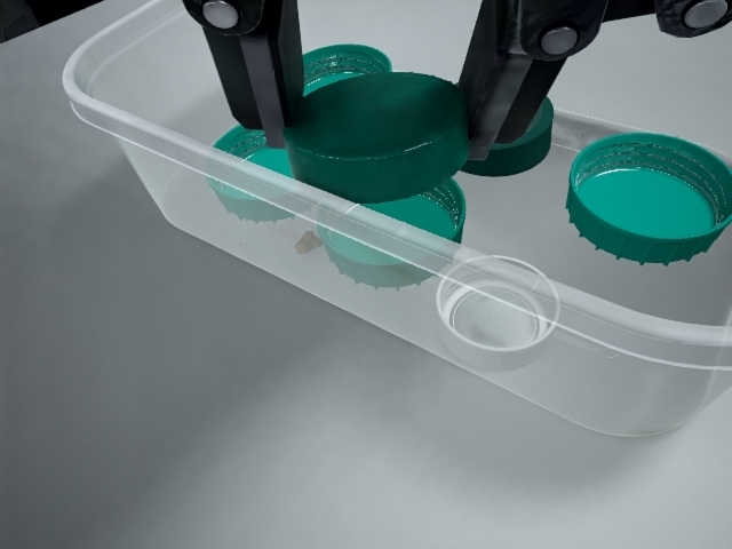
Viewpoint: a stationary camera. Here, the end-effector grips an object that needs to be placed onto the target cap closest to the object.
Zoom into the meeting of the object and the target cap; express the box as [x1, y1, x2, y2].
[190, 10, 510, 330]
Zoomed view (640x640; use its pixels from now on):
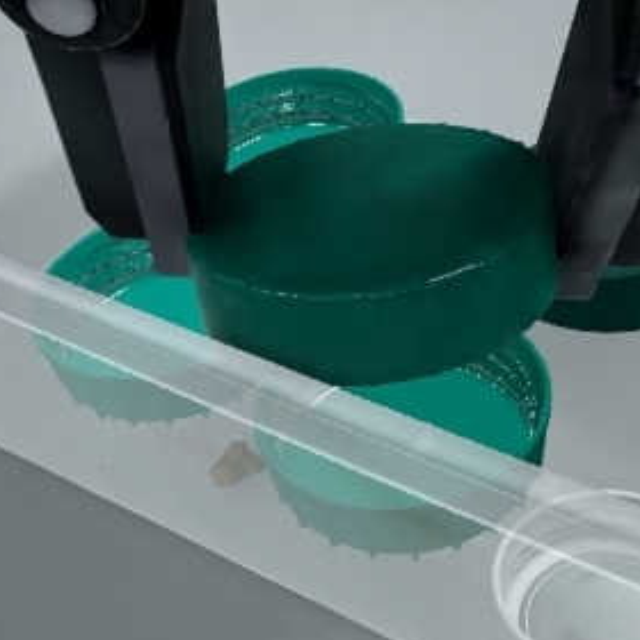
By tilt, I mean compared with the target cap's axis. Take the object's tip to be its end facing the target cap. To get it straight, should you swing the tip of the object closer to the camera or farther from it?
farther
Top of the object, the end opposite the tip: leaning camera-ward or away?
Away
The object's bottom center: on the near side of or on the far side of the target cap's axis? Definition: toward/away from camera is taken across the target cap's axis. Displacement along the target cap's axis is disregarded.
Near side
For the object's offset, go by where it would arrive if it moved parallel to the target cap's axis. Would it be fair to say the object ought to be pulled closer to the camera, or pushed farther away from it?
pushed
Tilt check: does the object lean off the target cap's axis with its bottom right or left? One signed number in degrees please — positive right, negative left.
+0.2
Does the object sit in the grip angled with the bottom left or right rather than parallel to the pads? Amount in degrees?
Right, 10.7°
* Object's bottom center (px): (377, 282)
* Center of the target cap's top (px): (399, 393)
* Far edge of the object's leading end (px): (368, 202)
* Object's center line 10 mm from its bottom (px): (367, 200)
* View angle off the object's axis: 60.9°
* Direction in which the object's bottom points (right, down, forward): [0.13, 0.73, 0.67]
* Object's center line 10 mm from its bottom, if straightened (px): (368, 207)
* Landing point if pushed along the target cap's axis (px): (394, 424)
